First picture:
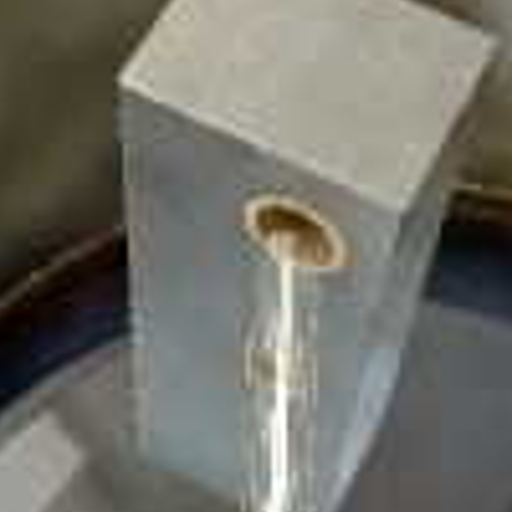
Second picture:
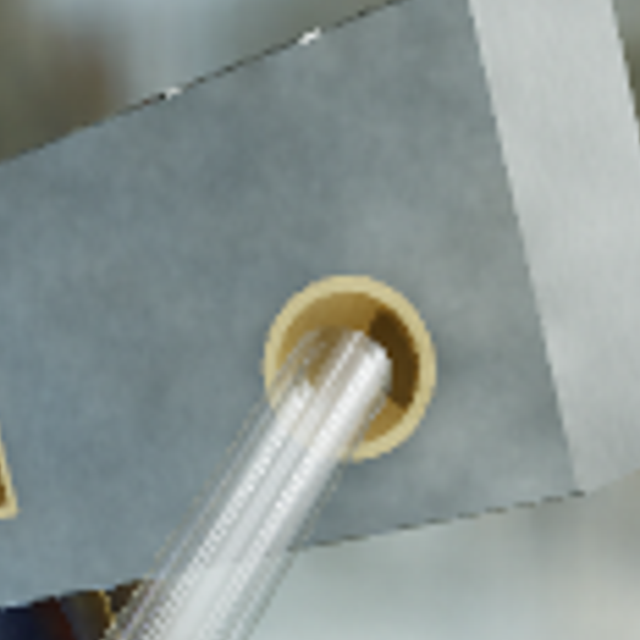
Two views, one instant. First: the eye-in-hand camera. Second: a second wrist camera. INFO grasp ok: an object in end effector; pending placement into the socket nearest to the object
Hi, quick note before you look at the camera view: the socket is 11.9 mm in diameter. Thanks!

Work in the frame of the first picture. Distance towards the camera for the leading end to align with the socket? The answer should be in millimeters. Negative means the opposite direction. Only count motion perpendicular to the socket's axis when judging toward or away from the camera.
0

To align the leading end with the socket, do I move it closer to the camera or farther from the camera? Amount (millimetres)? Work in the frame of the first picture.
0 mm
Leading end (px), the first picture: (288, 245)
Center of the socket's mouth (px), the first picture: (294, 236)
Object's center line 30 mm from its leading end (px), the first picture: (278, 460)
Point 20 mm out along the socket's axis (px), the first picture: (223, 359)
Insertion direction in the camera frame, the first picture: [0.42, -0.80, 0.43]
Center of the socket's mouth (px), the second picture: (346, 369)
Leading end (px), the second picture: (340, 371)
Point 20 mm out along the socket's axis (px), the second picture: (219, 402)
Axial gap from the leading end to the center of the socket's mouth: 2 mm
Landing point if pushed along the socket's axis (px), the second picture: (351, 368)
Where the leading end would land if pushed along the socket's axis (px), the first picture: (295, 234)
